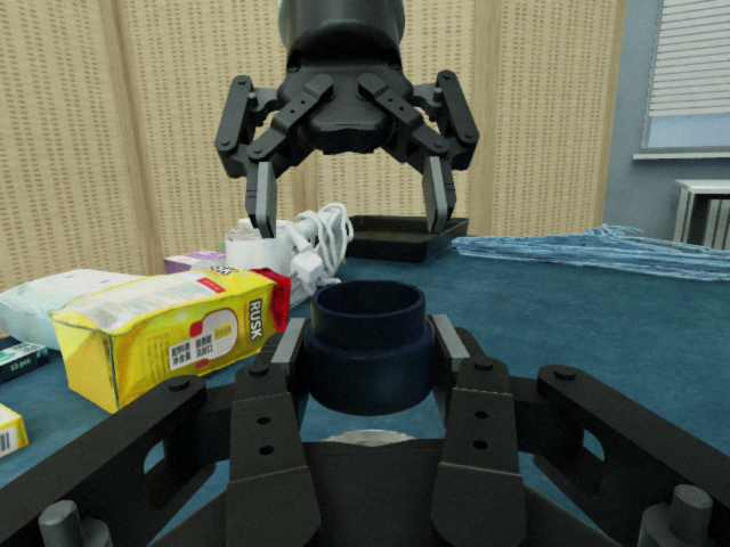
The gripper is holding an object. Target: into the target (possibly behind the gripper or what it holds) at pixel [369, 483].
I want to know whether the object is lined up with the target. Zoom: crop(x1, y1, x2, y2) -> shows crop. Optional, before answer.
crop(160, 137, 570, 547)
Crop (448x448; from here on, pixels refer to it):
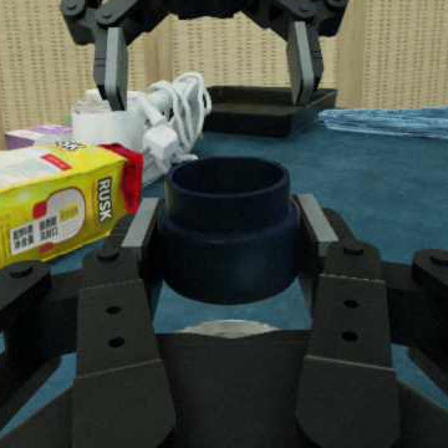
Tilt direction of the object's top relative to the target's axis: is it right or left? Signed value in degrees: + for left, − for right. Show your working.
Bottom at [230, 269]
30 mm back along its center line: [227, 176]
If it were straight, that would be at [227, 176]
The difference has a component of 0.1 px right
At about 3.46 px/mm, that's 0.1 / 3.46 = 0.0 mm
Its top leans asin(0.0 / 30) = 0° that way
Answer: 0
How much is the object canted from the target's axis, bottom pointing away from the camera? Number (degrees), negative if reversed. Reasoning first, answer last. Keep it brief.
If it were straight, the object would be seen about 61° from end-on
It's seen about 60° from end-on
Its top leans 61 - 60 = 1° closer to the camera, so its bottom points farther from the camera
Answer: 1
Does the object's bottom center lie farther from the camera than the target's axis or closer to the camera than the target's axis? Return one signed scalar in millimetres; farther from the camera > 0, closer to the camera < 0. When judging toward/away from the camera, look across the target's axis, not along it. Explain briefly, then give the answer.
Bottom at [230, 269], target at [228, 378]
Gap along the axis ≈ 21.5 mm
Pushed straight in, it lands at [231, 330]
Its miss has a component of 47.9 px farther from the camera
Scale that way ≈ 2.27 px/mm
Offset = 47.9 / 2.27 = 21.1 mm
Answer: 21.1
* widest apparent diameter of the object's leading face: 136 px
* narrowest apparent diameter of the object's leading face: 71 px
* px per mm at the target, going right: 3.6
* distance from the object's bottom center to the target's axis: 21.2 mm
